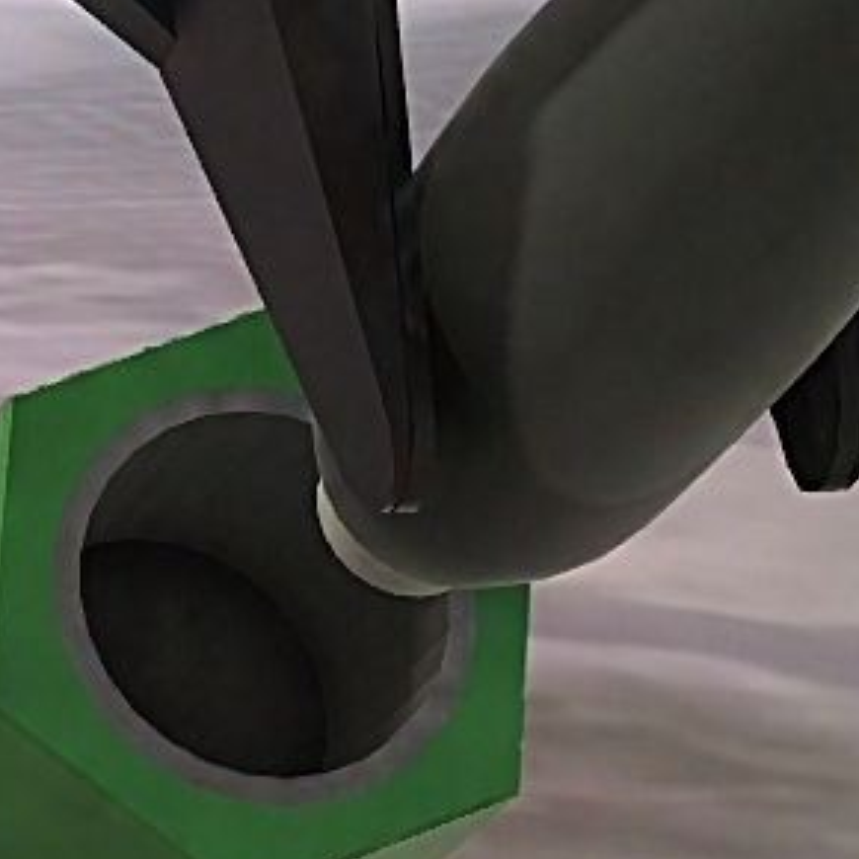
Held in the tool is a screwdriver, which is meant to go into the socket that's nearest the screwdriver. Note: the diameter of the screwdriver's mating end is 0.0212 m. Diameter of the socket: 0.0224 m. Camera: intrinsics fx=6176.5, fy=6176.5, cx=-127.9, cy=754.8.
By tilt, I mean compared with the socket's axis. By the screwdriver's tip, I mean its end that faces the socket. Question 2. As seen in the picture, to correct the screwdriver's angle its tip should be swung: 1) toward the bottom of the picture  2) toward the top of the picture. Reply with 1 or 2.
2
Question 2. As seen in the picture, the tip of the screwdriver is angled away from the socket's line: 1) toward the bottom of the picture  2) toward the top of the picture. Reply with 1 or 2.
1
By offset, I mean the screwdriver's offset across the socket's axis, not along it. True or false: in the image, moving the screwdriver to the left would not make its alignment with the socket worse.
True
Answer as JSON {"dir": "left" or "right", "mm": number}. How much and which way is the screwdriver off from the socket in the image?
{"dir": "right", "mm": 3.4}
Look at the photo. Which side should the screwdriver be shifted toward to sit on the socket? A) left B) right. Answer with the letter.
A
